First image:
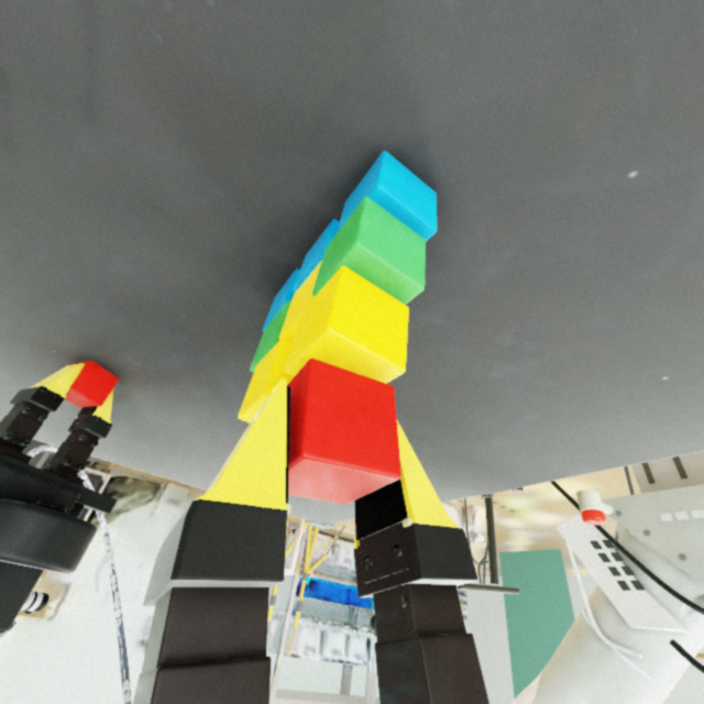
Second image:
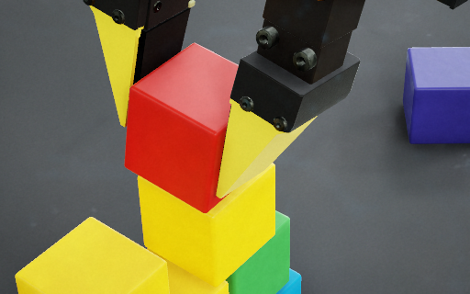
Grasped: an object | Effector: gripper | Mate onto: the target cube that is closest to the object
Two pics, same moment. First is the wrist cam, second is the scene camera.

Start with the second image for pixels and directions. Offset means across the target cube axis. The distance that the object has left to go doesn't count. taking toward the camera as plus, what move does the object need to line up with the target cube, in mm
-4.4 mm
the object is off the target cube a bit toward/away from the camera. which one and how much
toward, 4.4 mm
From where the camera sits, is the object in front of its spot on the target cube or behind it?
in front
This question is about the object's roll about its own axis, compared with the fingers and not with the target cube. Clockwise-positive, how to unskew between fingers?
+2°
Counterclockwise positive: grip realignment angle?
-2°
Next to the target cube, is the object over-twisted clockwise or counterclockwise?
counterclockwise
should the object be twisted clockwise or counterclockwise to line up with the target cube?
clockwise
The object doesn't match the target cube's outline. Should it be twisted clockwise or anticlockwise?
clockwise
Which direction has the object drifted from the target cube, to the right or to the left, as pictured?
It has drifted to the left.
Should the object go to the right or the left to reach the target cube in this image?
The right
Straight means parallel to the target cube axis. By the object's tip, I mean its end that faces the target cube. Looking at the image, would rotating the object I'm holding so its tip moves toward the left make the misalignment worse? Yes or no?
Yes
